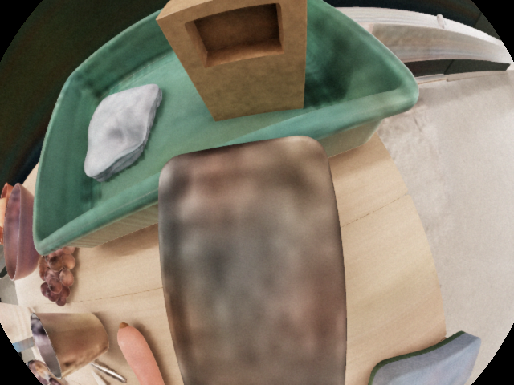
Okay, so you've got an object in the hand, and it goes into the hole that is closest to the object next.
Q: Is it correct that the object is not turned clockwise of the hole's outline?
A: No

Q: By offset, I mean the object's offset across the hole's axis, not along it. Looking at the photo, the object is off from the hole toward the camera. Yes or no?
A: No
